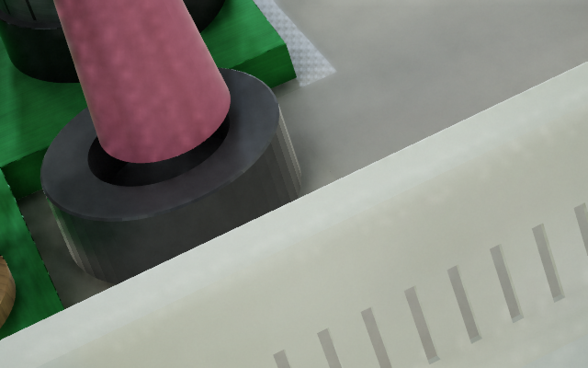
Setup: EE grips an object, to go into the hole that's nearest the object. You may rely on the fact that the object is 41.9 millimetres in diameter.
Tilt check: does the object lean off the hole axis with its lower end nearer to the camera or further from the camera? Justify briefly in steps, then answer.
If it were straight, the object would be seen about 58° from end-on
It's seen about 53° from end-on
Its top leans 58 - 53 = 5° nearer to the camera, so its lower end points further from the camera
So: Further
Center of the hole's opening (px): (158, 139)
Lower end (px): (164, 115)
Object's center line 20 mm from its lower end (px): (143, 65)
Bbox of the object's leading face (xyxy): [98, 70, 230, 163]
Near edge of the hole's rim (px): (172, 178)
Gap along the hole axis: 6.1 mm
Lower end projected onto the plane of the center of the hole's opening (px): (170, 131)
